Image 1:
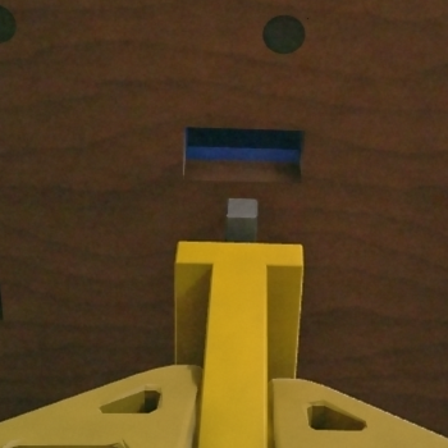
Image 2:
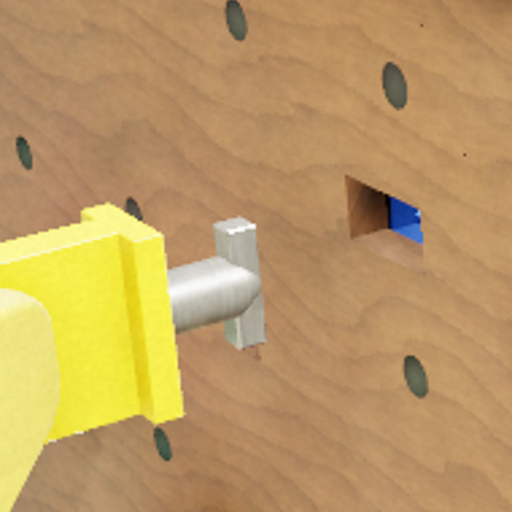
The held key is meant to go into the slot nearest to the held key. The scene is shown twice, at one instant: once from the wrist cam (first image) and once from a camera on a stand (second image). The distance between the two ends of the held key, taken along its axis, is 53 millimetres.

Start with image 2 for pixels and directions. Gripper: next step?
Move the held key 2.2 mm toward the top of the picture and 1.1 mm to the near side. Then guide it straight in.
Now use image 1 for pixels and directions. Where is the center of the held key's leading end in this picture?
(240, 248)
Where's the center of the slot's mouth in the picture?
(243, 155)
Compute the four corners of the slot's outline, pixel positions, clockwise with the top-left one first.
(183, 127), (304, 131), (301, 181), (183, 178)
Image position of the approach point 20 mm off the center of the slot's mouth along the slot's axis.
(242, 235)
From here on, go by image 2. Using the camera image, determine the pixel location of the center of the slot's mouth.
(384, 224)
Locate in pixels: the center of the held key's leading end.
(254, 279)
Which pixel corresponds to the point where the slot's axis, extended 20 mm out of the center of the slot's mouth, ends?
(249, 262)
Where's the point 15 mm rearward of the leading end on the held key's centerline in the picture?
(146, 309)
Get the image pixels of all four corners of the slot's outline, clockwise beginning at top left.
(345, 175), (420, 210), (424, 275), (350, 237)
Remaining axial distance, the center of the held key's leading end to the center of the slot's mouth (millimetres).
19.5 mm
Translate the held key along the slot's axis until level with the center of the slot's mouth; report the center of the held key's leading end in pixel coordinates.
(385, 241)
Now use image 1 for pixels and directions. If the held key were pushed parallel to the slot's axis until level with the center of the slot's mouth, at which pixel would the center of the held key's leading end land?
(242, 169)
